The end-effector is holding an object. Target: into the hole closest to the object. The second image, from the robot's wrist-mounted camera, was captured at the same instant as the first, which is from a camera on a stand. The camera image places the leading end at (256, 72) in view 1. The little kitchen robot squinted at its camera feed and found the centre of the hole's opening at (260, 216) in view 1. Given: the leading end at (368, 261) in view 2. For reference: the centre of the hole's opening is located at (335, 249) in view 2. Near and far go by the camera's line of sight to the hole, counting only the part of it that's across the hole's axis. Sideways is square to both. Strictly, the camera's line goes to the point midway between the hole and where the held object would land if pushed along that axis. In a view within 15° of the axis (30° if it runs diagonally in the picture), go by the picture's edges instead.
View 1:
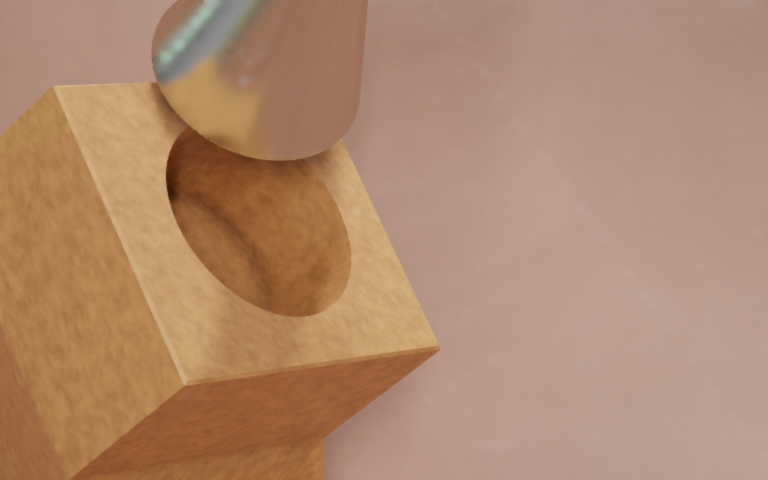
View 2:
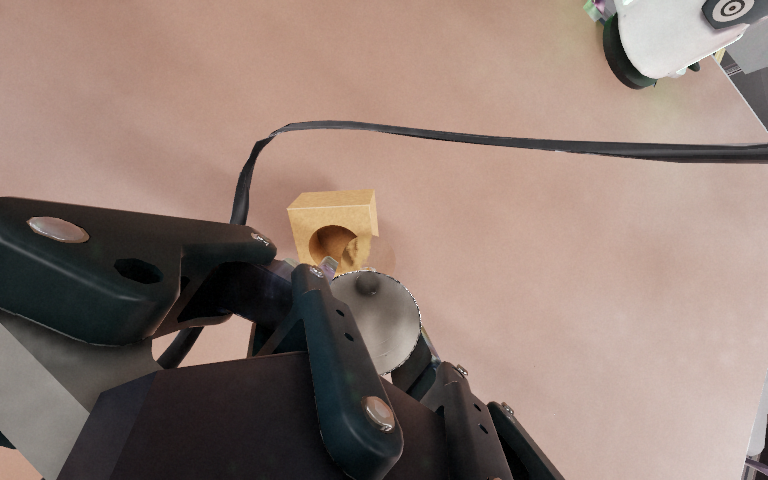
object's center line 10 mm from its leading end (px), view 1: (271, 42)
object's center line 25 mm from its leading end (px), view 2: (367, 269)
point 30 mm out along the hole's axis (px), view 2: (327, 270)
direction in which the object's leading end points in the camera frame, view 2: [-0.04, -0.16, 0.99]
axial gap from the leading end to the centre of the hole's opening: 8.9 mm
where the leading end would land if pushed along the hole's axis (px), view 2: (369, 255)
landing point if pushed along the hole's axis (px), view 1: (229, 96)
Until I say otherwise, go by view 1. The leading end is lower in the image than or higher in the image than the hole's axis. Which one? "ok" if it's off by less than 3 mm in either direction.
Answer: higher
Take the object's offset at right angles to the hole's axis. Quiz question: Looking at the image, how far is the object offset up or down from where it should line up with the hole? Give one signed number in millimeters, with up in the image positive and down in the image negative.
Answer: +21.9 mm
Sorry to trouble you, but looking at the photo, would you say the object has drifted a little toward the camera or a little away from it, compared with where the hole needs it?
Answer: away
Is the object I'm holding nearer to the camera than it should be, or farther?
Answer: It's farther than it should be.
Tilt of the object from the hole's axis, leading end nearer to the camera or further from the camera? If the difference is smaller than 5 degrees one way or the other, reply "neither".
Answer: further
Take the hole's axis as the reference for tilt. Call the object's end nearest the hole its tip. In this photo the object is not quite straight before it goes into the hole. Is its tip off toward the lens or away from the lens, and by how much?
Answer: Away from the lens, 13°
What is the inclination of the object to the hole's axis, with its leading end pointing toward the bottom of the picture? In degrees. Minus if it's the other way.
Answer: 14
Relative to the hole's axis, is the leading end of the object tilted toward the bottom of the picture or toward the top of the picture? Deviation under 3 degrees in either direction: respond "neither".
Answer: down
